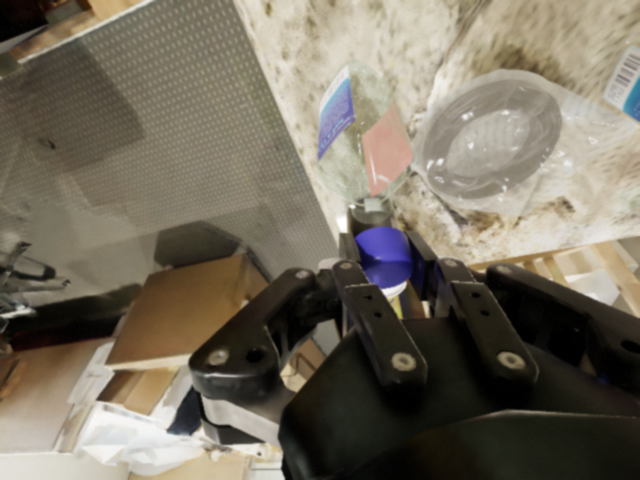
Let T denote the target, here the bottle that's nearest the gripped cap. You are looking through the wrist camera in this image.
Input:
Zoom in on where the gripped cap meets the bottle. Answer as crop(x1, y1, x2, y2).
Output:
crop(350, 160, 480, 290)
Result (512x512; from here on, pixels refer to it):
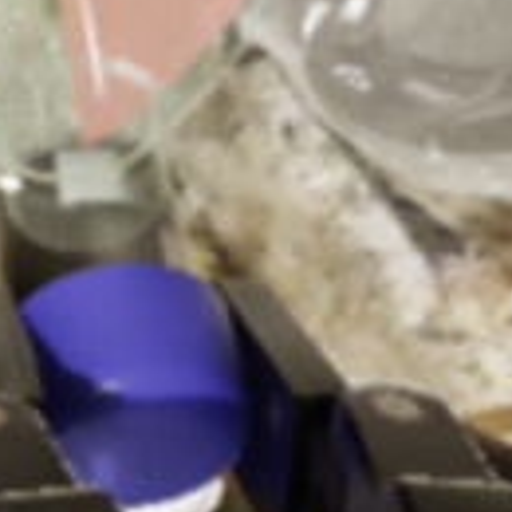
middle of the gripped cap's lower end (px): (113, 337)
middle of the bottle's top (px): (87, 194)
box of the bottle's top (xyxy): [6, 130, 170, 253]
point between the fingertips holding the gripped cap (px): (105, 345)
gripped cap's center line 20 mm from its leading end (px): (135, 459)
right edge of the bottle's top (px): (170, 180)
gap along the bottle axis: 32.3 mm
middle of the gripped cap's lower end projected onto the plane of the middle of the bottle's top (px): (89, 184)
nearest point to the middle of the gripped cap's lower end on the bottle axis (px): (110, 347)
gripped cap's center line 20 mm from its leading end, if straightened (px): (131, 454)

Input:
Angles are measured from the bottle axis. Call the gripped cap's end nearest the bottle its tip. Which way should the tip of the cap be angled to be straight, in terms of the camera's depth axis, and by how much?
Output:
Away from the camera, 3.5°

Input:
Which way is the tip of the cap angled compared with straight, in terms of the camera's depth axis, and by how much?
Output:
Toward the camera, 3.5°

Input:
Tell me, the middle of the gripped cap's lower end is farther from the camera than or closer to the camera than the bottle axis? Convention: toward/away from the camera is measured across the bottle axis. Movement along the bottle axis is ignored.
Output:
closer

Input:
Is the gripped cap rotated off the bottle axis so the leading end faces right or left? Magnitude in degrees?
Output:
left, 1.4°
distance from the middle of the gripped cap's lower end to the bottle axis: 2.2 mm
